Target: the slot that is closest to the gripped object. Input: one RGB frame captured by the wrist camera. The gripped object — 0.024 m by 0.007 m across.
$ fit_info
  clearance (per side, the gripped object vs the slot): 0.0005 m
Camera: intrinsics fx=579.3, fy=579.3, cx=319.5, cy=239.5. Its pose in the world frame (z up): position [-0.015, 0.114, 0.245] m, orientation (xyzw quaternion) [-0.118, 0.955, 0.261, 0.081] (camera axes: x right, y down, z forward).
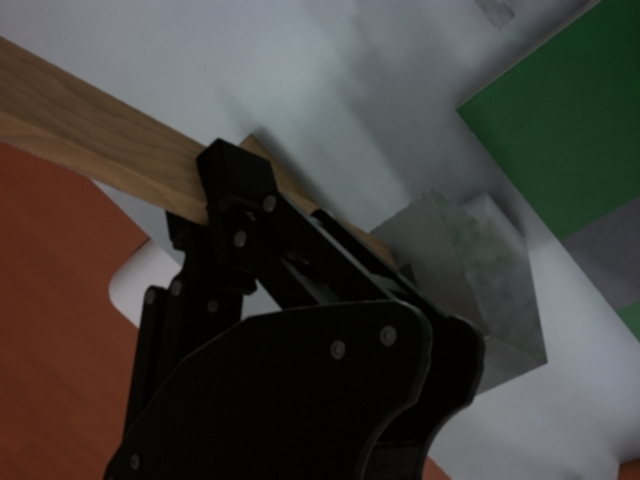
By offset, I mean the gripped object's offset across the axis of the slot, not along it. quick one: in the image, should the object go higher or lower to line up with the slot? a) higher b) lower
b

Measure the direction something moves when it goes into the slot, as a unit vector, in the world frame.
[-0.68, 0.49, -0.54]

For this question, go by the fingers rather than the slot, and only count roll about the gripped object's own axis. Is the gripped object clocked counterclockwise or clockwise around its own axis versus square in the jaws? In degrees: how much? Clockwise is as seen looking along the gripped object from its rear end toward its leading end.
Counterclockwise, 7 degrees

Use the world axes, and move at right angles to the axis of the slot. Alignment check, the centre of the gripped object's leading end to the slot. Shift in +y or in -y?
+y

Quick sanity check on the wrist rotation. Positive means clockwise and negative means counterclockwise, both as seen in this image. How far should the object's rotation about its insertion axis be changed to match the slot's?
6°

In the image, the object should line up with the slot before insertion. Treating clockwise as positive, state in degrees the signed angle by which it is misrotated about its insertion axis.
-6°

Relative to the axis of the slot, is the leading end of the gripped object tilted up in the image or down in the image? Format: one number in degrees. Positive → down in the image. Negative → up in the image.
-1

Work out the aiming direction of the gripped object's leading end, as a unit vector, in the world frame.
[-0.67, 0.49, -0.56]

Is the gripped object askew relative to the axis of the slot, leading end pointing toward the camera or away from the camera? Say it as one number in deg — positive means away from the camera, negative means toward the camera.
+1

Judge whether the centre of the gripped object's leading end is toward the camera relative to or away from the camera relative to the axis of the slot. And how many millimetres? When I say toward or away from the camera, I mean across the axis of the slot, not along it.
Away, 11.7 mm

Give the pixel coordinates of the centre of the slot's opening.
[410, 298]

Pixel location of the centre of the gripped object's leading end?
[390, 273]

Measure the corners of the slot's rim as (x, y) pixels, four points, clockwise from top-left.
[391, 273], [409, 261], [431, 326], [411, 337]

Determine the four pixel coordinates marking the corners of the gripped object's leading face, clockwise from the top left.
[371, 253], [385, 241], [410, 295], [394, 307]

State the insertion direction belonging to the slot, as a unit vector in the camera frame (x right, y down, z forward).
[0.68, 0.34, 0.65]

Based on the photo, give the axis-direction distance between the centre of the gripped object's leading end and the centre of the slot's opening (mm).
1.2 mm

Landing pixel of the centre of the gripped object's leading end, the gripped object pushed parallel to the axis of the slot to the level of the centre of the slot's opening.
[392, 274]

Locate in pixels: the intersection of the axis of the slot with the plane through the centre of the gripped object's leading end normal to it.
[408, 297]
